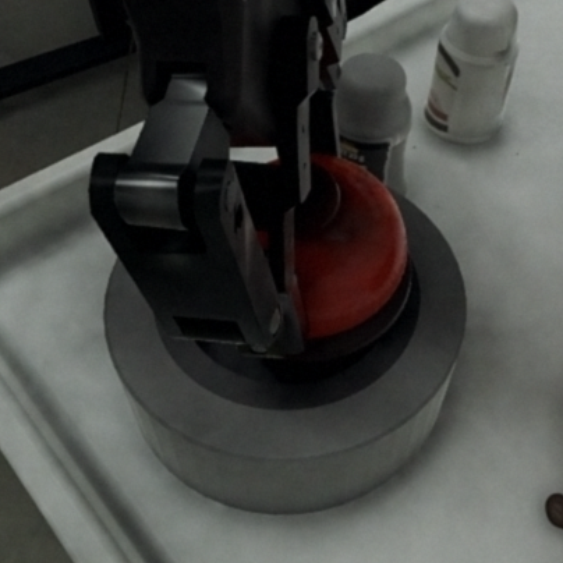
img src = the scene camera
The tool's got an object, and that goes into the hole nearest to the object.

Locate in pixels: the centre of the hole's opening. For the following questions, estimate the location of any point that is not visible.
x=288, y=287

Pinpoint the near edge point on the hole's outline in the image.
x=287, y=383

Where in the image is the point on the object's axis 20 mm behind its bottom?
x=306, y=235

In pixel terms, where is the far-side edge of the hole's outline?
x=289, y=207

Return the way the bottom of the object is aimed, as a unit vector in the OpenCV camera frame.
[-0.01, 0.64, 0.77]

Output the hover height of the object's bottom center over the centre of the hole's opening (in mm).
4

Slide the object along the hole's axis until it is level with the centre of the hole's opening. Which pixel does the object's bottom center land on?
x=308, y=277

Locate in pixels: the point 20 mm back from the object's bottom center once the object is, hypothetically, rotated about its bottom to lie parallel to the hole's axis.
x=308, y=235

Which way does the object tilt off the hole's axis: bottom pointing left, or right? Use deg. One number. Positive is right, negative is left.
2

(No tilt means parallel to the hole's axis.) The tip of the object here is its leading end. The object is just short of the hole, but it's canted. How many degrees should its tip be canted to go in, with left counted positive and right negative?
+2°

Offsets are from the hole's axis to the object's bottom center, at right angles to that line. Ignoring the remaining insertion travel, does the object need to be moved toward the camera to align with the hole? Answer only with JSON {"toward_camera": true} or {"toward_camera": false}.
{"toward_camera": true}

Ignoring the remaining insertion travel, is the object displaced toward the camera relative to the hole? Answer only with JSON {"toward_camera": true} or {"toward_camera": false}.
{"toward_camera": false}
